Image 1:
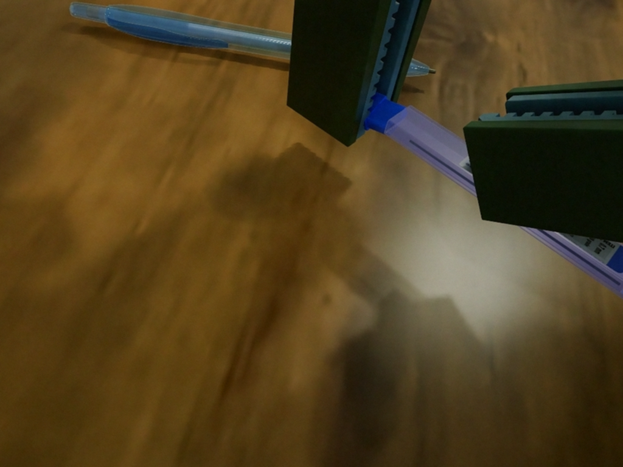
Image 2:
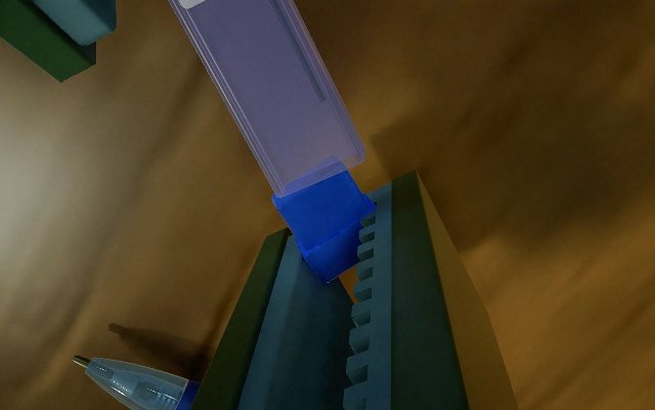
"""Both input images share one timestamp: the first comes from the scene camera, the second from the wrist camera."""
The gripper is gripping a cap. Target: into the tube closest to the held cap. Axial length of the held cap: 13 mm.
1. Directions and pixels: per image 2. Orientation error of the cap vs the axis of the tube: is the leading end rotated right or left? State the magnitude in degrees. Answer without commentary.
4.3° left

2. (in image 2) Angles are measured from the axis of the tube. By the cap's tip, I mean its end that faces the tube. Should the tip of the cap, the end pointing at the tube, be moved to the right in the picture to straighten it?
Yes

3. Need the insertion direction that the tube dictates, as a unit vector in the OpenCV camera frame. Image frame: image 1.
[0.73, 0.60, -0.34]

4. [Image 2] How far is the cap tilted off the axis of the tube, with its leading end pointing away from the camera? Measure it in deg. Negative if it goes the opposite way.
-13.0

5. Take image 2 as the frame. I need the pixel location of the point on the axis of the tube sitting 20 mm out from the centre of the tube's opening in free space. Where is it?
[396, 316]

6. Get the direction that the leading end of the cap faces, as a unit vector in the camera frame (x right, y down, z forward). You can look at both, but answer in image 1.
[0.75, 0.43, -0.51]

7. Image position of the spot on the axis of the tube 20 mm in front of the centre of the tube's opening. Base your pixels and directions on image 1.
[341, 81]

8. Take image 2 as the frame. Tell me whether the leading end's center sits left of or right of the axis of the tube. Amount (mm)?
2 mm left

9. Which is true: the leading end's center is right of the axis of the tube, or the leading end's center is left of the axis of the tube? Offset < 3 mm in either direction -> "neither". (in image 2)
neither

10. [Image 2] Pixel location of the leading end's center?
[305, 179]

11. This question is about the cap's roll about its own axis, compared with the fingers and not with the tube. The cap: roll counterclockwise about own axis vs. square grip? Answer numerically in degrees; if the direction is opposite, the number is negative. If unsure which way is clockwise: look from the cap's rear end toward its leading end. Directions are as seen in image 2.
-18.0

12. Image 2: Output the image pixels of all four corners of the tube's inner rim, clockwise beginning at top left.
[286, 183], [361, 150], [360, 162], [282, 196]

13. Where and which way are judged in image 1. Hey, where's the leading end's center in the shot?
[398, 121]

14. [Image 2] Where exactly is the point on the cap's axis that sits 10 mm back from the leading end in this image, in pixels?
[344, 239]

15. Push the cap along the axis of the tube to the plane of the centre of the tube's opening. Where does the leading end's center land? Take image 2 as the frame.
[302, 173]

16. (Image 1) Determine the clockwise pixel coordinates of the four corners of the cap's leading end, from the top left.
[406, 106], [408, 115], [389, 137], [387, 128]

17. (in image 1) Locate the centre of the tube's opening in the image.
[397, 119]

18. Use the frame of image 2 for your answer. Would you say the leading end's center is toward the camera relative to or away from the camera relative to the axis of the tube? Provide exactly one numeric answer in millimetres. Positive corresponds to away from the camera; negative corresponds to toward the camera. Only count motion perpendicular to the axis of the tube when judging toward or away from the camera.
+4

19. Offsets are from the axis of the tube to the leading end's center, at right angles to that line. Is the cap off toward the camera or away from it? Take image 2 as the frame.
away

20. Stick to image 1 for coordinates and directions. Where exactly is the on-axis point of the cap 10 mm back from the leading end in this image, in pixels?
[369, 110]

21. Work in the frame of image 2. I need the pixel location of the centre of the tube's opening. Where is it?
[322, 173]

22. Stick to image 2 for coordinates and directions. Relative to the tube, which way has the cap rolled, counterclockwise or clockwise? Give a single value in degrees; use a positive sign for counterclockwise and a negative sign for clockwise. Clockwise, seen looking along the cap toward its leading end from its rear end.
-17.7

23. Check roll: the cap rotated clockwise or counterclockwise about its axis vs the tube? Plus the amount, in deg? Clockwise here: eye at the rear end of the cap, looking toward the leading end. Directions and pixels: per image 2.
17.7° clockwise

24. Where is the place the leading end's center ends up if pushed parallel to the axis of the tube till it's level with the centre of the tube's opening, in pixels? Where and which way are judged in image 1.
[400, 123]
